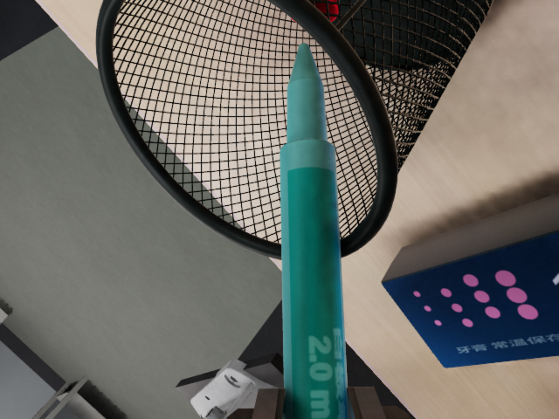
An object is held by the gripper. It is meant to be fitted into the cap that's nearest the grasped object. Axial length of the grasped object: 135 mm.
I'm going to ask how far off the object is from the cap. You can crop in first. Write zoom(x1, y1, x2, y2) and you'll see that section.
zoom(200, 0, 400, 200)
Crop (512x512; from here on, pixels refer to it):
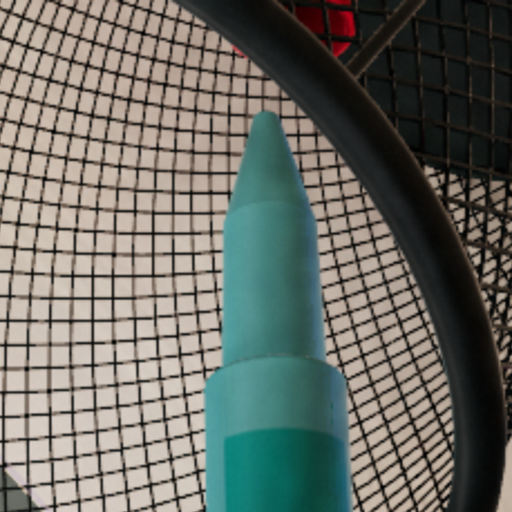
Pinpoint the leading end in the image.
(266, 115)
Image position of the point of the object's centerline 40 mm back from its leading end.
(276, 423)
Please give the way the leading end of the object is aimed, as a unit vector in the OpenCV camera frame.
[-0.02, -0.95, 0.32]
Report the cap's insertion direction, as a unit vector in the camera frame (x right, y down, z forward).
[0.05, -0.94, 0.33]
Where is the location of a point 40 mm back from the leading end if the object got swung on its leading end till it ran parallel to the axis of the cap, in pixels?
(251, 422)
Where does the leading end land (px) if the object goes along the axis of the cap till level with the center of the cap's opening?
(269, 29)
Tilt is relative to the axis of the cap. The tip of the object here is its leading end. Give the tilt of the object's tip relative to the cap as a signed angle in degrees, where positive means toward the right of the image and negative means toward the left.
-4°
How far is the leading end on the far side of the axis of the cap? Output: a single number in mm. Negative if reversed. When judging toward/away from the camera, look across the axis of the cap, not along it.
0
